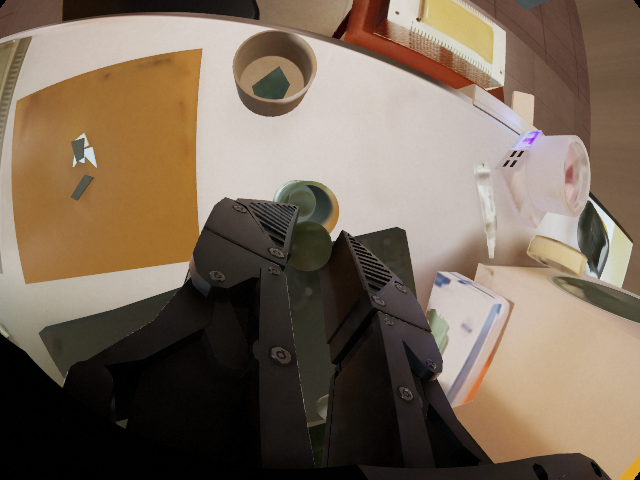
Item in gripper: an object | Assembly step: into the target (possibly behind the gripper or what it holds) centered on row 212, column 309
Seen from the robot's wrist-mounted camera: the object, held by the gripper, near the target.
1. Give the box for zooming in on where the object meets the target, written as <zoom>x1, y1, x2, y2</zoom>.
<zoom>220, 120, 410, 310</zoom>
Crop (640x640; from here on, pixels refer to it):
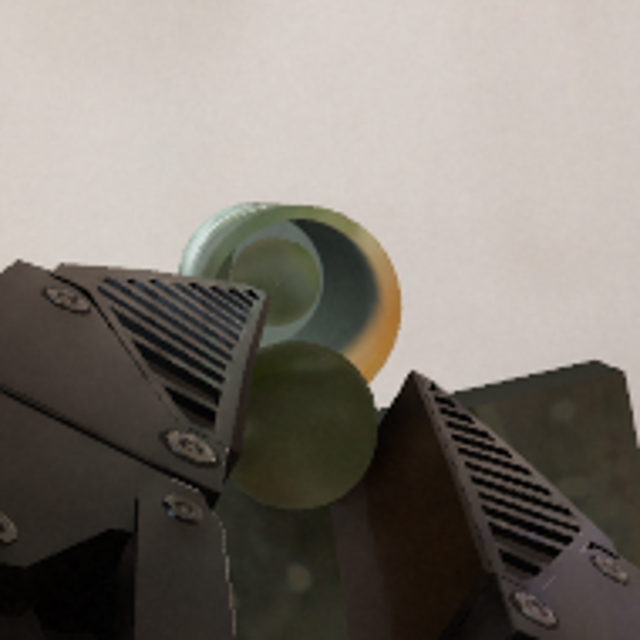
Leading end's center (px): (296, 420)
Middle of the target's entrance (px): (300, 310)
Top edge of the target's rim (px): (300, 218)
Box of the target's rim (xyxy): [208, 219, 388, 400]
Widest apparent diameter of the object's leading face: 161 px
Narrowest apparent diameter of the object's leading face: 154 px
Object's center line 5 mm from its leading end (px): (293, 428)
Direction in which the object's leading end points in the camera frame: [0.06, -0.24, 0.97]
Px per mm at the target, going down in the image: 5.5
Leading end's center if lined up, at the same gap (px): (322, 326)
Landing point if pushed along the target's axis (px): (278, 394)

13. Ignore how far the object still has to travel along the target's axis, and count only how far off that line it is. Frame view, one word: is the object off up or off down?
down

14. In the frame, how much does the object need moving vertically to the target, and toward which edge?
15 mm, toward the top edge

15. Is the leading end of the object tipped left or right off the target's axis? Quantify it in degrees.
Right, 16°

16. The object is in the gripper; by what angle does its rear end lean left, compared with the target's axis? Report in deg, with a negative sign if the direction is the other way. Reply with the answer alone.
16

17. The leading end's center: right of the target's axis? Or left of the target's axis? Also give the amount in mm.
Left, 4 mm

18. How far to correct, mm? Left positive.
-4 mm
